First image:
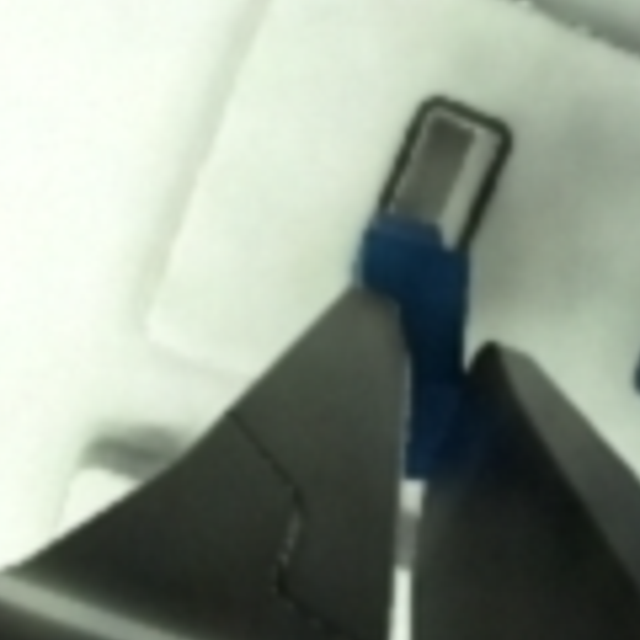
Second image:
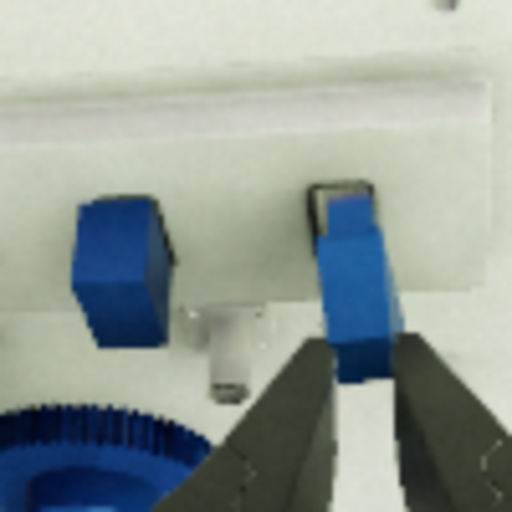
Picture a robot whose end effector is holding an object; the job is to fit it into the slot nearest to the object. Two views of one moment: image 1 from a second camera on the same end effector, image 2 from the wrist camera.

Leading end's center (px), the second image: [359, 237]
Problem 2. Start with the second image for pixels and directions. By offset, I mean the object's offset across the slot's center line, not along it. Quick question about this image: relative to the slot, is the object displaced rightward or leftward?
It's displaced rightward.
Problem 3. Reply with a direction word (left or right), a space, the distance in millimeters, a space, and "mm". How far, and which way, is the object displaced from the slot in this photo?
right 3 mm
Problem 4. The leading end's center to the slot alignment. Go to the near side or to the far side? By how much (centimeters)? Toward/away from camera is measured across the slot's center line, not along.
Far side, 1.0 cm
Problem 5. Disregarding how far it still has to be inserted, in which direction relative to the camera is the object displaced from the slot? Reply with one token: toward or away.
toward
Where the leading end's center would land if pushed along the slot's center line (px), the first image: [374, 279]
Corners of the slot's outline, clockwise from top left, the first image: [434, 111], [497, 137], [428, 300], [365, 277]
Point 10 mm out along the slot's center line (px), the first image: [446, 222]
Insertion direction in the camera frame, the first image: [-0.19, -0.24, 0.95]
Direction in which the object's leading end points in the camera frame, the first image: [-0.10, -0.42, 0.90]
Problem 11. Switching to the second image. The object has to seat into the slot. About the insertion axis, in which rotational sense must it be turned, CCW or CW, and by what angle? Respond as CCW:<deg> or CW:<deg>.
CW:7
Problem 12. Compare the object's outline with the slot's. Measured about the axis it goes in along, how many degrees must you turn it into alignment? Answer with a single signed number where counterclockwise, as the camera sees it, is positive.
-7 degrees
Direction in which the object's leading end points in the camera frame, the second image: [0.00, -0.54, 0.84]
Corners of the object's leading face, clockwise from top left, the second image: [326, 199], [369, 191], [390, 273], [350, 280]
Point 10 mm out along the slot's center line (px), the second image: [345, 273]
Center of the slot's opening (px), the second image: [343, 223]
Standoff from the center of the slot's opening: 1.0 cm
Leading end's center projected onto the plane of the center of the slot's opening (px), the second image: [357, 188]
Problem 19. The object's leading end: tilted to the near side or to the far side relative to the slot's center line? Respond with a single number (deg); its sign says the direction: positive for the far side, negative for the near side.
12
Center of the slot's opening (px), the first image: [431, 207]
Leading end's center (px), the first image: [383, 298]
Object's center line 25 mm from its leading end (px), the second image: [365, 357]
